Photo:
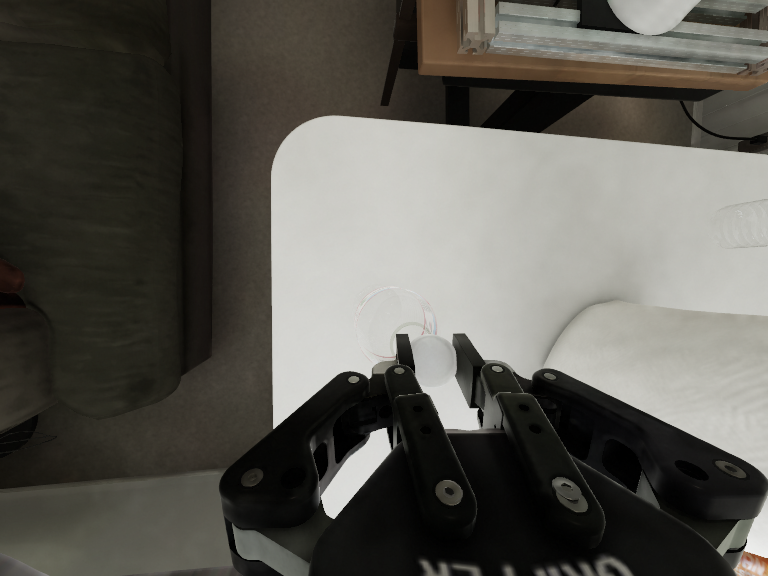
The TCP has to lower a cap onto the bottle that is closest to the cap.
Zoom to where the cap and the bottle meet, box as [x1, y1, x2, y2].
[390, 300, 490, 400]
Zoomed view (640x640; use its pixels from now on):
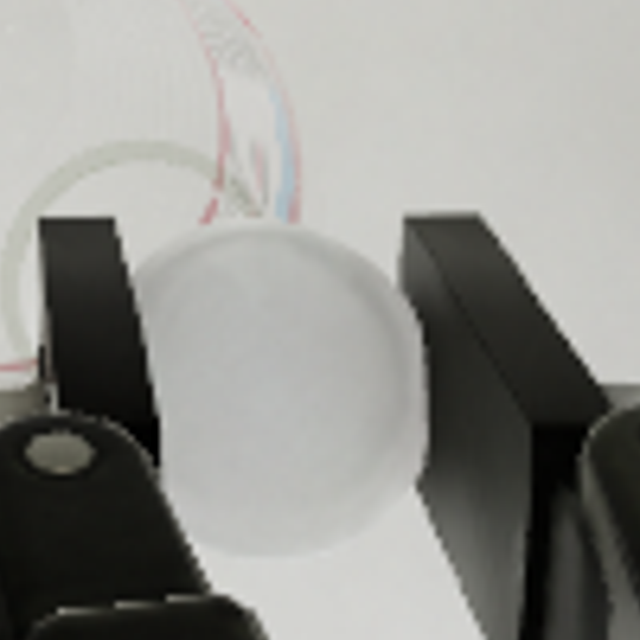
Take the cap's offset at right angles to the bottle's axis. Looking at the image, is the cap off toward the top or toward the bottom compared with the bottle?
It's off toward the bottom of the image.
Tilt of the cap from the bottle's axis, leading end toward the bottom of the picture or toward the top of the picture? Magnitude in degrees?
down, 10°
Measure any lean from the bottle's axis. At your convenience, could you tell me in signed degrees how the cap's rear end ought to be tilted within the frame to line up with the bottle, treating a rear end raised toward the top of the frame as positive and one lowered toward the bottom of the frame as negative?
-10°
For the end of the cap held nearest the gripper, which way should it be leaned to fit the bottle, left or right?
right
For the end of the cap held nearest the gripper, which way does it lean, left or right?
left
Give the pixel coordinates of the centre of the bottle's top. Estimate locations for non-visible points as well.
(167, 310)
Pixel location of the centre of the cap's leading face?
(251, 378)
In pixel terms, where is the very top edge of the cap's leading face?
(248, 217)
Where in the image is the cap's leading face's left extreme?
(92, 383)
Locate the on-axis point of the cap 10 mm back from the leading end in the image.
(271, 392)
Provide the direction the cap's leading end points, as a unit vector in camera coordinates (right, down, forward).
[-0.01, 0.13, 0.99]
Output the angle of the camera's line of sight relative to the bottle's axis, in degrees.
21°
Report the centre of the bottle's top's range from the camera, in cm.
17.5 cm
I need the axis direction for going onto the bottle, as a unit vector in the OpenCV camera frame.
[-0.14, -0.05, 0.99]
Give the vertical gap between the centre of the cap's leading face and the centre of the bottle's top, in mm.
6.0 mm
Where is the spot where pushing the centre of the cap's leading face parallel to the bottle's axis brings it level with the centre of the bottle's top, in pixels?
(232, 359)
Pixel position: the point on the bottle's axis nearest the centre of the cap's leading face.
(185, 328)
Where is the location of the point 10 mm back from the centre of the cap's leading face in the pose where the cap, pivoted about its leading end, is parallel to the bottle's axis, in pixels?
(287, 414)
